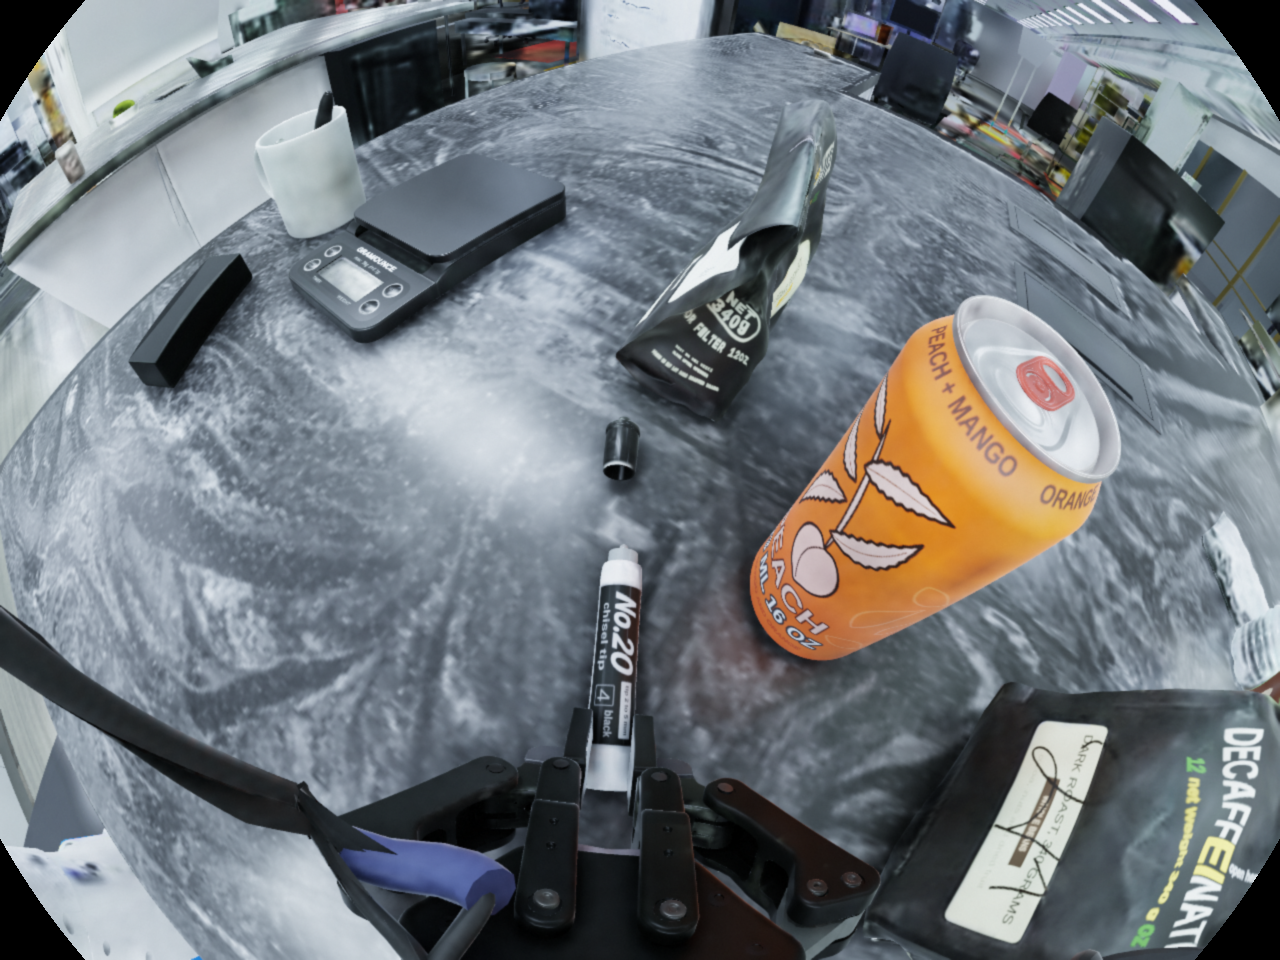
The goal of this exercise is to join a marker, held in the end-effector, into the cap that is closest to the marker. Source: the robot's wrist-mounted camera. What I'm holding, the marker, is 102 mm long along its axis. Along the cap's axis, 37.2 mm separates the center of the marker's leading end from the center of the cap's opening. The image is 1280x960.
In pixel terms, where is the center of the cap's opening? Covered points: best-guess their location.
(618, 472)
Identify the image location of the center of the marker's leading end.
(624, 544)
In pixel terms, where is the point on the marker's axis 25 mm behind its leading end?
(619, 599)
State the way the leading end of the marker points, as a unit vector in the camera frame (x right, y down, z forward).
[0.06, -0.85, 0.52]
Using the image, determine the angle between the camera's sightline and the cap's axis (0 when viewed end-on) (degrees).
59
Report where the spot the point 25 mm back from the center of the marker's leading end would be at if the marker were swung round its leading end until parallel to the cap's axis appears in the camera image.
(619, 599)
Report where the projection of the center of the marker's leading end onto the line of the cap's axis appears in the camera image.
(611, 545)
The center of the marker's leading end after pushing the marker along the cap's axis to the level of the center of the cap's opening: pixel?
(630, 471)
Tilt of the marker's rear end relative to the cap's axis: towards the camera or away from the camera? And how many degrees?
1° towards
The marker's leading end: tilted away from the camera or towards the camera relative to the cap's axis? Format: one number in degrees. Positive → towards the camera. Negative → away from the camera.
-1
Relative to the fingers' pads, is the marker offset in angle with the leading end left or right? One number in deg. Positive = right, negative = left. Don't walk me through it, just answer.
-2
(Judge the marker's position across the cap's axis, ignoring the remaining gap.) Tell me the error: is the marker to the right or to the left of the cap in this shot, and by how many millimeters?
To the right, 5.3 millimeters
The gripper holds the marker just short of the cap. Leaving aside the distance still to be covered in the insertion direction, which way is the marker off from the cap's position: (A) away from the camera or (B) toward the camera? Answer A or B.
B
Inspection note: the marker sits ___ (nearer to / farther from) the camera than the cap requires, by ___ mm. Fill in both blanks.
Nearer to, 2.3 mm
